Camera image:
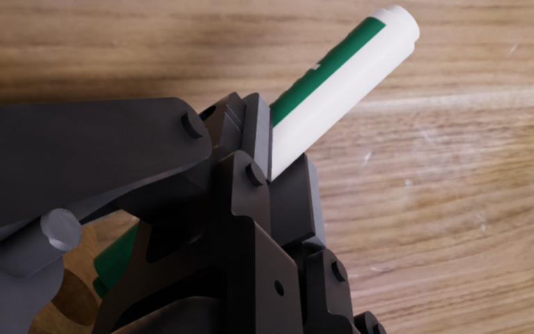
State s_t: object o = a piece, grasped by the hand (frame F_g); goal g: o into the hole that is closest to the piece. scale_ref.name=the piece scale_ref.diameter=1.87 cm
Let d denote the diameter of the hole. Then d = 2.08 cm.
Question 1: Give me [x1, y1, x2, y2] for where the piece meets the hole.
[40, 194, 180, 334]
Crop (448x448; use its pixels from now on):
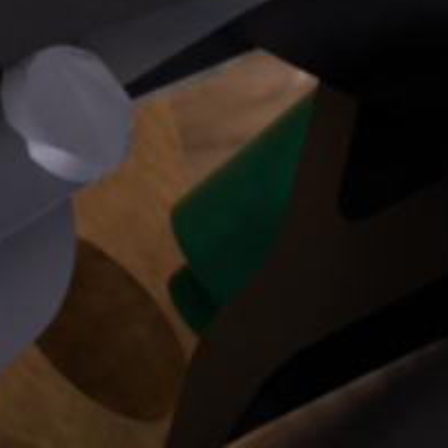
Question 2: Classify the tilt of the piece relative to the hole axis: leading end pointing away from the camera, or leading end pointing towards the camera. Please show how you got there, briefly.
Leading end at (206, 320)
10 mm back along its center line: (294, 240)
If it were straight, that would be at (293, 245)
The difference has a component of 4.6 px away from the camera
At about 4.3 px/mm, that's 4.6 / 4.3 = 1.1 mm
Its back end leans asin(1.1 / 10) = 6° that way, so its leading end points towards the camera
Final answer: Towards
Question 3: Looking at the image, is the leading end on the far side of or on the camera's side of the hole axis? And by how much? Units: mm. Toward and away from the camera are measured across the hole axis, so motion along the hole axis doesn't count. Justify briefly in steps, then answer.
Leading end at (206, 320), hole at (100, 322)
Gap along the axis ≈ 6.7 mm
Pushed straight in, it lands at (148, 370)
Its miss has a component of 3.4 px away from the camera
Scale that way ≈ 5.73 px/mm
Offset = 3.4 / 5.73 = 0.6 mm
Final answer: Far side, 0.6 mm
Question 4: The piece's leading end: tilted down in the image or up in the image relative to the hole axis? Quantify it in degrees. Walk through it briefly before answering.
Leading end at (206, 320)
10 mm back along its center line: (294, 240)
If it were straight, that would be at (293, 245)
The difference has a component of 3.2 px up in the image
At about 11.59 px/mm, that's 3.2 / 11.59 = 0.3 mm
Its back end leans asin(0.3 / 10) = 2° that way, so its leading end points down in the image
Final answer: Down, 2 deg
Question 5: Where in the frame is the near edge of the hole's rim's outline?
(49, 362)
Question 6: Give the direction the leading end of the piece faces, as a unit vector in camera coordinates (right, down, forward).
[-0.74, 0.67, -0.07]
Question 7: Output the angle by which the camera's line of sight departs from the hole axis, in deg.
63 deg
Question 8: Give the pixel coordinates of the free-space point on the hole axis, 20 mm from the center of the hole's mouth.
(275, 171)
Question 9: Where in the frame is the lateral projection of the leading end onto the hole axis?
(159, 271)
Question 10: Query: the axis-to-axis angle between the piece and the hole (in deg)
6 deg
